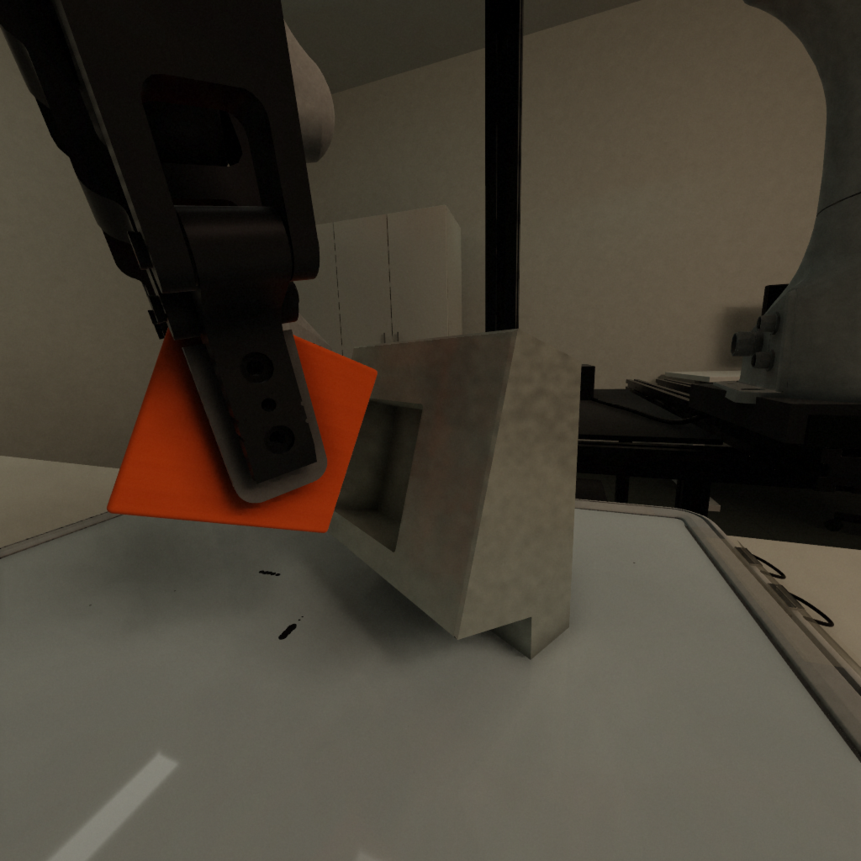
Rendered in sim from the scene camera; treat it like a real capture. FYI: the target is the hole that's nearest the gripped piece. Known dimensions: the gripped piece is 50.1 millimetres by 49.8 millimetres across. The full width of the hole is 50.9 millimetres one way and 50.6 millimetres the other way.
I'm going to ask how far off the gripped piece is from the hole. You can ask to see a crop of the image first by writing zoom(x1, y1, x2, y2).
zoom(100, 260, 630, 790)
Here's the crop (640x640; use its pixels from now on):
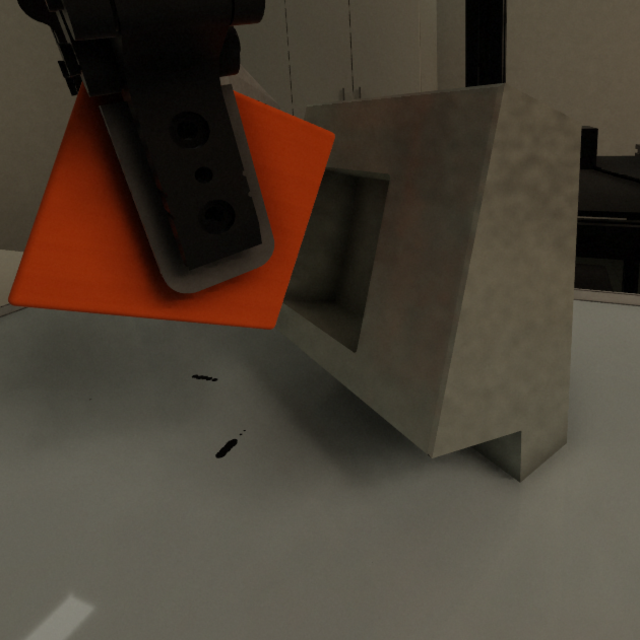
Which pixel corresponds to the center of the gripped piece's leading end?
(270, 214)
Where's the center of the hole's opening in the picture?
(327, 246)
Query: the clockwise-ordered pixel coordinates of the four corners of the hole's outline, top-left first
(306, 164), (390, 174), (356, 354), (280, 300)
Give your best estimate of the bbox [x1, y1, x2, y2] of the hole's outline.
[280, 164, 390, 354]
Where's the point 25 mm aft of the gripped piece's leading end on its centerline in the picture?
(178, 190)
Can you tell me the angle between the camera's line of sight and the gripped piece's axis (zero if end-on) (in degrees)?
68
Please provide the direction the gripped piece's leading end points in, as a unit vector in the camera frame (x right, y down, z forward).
[0.75, 0.26, 0.61]
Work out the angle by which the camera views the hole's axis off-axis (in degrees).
59
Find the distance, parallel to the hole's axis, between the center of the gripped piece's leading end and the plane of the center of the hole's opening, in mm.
21.9 mm
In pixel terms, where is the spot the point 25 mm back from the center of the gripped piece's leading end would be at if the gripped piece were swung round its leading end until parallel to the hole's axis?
(176, 201)
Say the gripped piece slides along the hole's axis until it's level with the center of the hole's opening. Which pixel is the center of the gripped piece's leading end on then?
(335, 223)
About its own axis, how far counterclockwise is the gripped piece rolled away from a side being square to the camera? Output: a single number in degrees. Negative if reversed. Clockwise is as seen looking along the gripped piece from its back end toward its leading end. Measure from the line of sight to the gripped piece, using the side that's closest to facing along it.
-4
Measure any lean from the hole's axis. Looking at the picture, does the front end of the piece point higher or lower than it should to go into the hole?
lower
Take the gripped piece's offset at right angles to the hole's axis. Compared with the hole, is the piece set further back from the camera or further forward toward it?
Further forward
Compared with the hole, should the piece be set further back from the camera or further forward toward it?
Further back
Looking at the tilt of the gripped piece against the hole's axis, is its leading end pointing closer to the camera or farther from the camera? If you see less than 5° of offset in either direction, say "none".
none
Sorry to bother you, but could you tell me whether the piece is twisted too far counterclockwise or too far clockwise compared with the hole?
Clockwise
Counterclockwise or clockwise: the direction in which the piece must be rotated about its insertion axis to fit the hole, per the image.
counterclockwise
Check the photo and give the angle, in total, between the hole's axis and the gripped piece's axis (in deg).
7
